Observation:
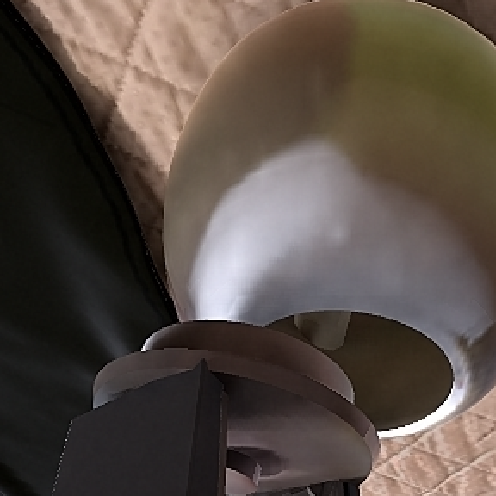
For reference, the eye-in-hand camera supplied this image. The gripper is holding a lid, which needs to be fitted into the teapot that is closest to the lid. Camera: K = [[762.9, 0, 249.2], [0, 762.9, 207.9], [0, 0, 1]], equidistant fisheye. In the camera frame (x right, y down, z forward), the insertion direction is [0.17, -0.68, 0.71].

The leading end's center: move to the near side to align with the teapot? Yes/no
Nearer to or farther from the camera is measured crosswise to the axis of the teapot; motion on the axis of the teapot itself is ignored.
no

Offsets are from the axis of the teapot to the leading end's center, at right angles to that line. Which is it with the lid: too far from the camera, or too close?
Too close to the camera, 11.2 mm.

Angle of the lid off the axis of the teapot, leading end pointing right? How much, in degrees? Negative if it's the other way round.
2.3

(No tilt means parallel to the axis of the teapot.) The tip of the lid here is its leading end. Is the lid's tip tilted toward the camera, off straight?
Yes.

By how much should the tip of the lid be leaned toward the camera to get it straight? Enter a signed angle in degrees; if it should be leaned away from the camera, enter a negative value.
-3.0°

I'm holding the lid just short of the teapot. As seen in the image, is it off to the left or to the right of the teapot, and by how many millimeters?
To the left, 16.7 mm

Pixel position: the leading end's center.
[245, 384]

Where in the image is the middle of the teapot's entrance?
[345, 378]

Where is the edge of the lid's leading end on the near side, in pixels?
[248, 323]

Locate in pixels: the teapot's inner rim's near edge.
[361, 311]

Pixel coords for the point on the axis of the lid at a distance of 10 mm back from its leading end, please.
[231, 437]

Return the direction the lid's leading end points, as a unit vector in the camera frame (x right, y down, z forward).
[0.21, -0.71, 0.67]

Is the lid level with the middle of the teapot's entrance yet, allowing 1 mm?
no

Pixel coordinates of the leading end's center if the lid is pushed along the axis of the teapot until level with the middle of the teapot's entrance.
[257, 328]

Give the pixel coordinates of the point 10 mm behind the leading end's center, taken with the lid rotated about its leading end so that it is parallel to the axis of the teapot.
[234, 436]
